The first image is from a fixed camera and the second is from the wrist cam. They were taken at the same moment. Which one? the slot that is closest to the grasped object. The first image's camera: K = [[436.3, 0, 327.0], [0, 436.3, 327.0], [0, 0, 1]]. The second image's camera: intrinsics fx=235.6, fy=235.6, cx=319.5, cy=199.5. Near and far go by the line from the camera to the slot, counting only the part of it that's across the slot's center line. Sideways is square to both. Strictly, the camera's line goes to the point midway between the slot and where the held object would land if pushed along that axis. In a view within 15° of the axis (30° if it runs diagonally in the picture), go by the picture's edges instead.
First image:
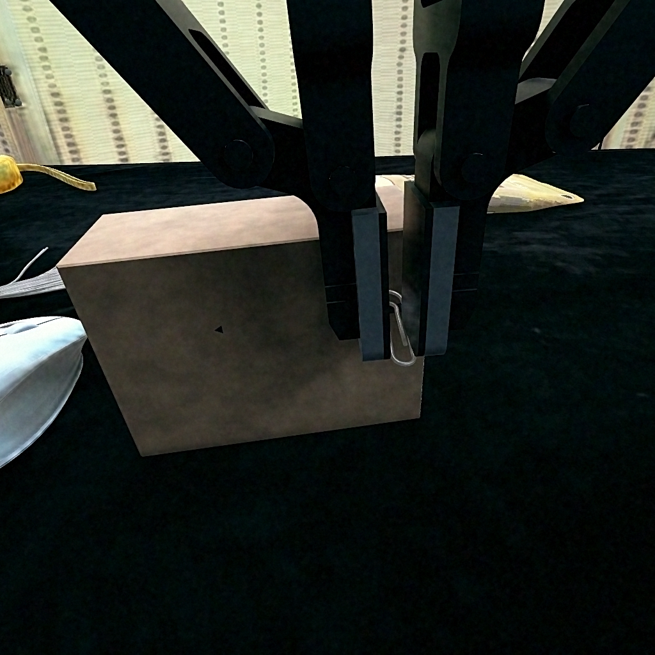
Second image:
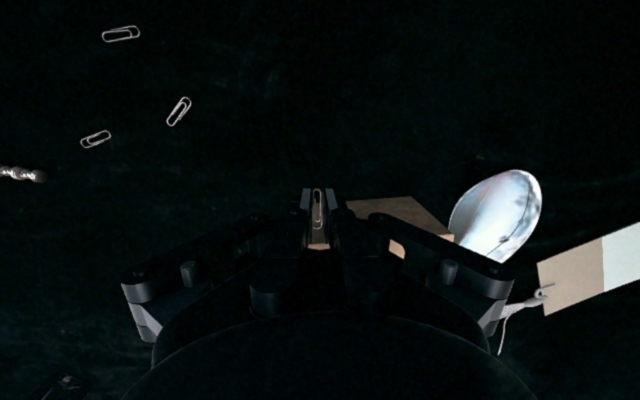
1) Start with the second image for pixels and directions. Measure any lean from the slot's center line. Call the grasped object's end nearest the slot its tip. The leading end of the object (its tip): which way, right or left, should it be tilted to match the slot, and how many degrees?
Right, 7°
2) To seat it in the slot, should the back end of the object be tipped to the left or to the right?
left
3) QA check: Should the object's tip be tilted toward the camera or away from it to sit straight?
The tip should be tilted 10° away from the camera.
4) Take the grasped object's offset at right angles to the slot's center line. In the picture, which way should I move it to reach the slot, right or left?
right
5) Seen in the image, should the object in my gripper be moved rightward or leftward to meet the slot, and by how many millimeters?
Rightward, 0.9 mm
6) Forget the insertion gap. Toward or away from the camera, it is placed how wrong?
Too much toward the camera
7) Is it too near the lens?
Yes
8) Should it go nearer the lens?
No
